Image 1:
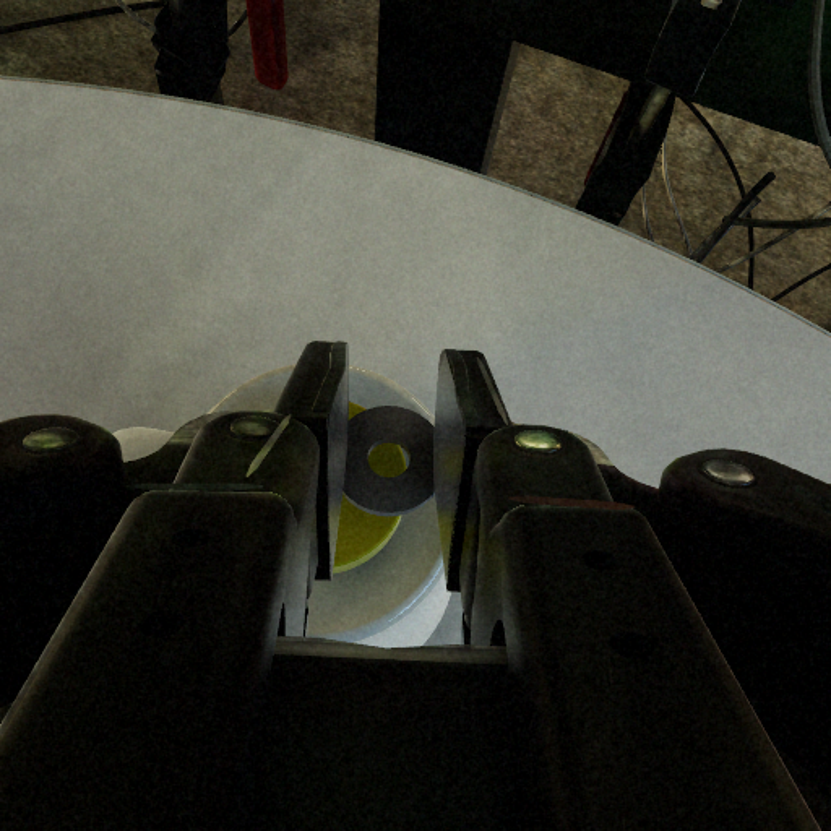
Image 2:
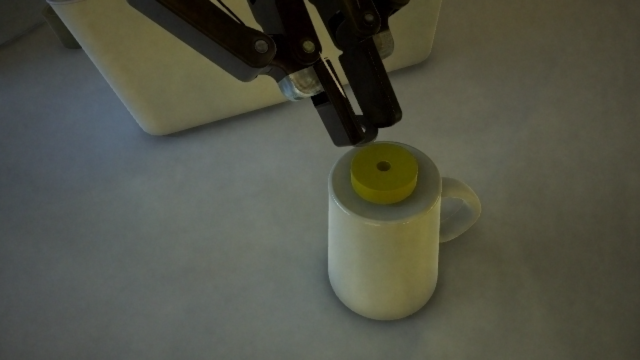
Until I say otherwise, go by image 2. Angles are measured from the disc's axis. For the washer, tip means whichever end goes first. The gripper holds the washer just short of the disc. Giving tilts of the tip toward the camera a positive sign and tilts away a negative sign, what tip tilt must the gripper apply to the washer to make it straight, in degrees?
+6°

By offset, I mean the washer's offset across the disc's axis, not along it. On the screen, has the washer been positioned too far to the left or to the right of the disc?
It has been positioned too far to the left.

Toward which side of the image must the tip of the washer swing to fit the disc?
Right

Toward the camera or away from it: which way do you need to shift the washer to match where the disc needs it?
Away

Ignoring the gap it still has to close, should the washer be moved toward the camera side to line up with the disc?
No
